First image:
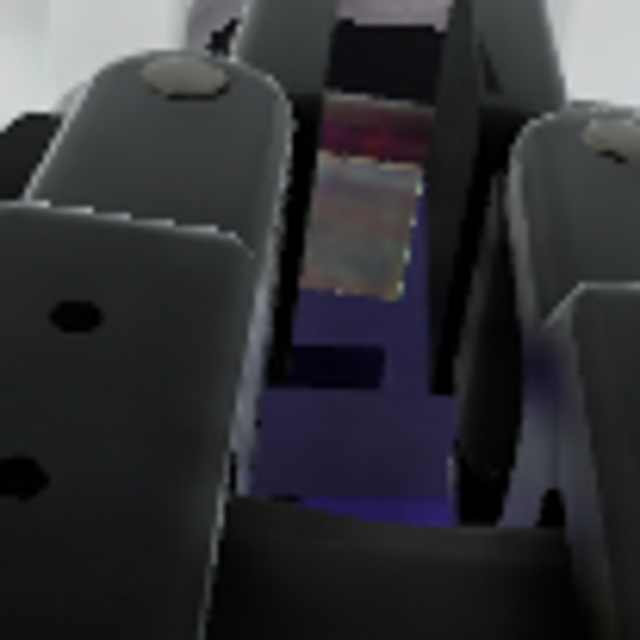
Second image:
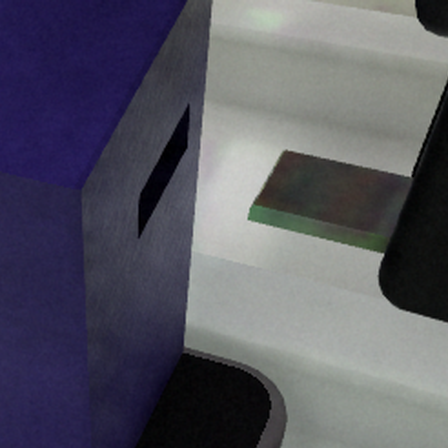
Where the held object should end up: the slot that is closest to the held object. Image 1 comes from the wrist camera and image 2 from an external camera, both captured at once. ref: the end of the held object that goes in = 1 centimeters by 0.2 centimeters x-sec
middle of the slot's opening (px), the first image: [319, 366]
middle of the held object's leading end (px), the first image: [348, 289]
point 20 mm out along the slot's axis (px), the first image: [342, 199]
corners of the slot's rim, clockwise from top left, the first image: [244, 342], [387, 347], [396, 391], [247, 385]
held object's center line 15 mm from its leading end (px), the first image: [371, 154]
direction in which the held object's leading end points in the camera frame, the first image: [-0.19, 0.84, 0.51]
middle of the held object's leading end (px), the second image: [265, 183]
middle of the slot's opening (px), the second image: [164, 171]
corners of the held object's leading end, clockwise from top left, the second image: [283, 147], [279, 162], [247, 220], [250, 205]
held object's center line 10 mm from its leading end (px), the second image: [361, 205]
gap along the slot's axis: 11.7 mm
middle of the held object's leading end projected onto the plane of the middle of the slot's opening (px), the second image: [160, 160]
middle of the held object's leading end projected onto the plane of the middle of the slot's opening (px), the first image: [334, 384]

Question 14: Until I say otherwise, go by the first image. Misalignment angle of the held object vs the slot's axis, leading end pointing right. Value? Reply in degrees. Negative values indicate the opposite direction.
-1

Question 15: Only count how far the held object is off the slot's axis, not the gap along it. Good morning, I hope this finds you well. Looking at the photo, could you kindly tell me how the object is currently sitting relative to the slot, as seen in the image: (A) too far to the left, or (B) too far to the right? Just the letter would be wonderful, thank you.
B

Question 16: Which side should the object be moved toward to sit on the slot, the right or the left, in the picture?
left

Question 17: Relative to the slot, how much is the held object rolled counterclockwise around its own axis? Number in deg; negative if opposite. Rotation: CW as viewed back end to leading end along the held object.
-7

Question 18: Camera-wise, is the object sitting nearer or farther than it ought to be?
nearer
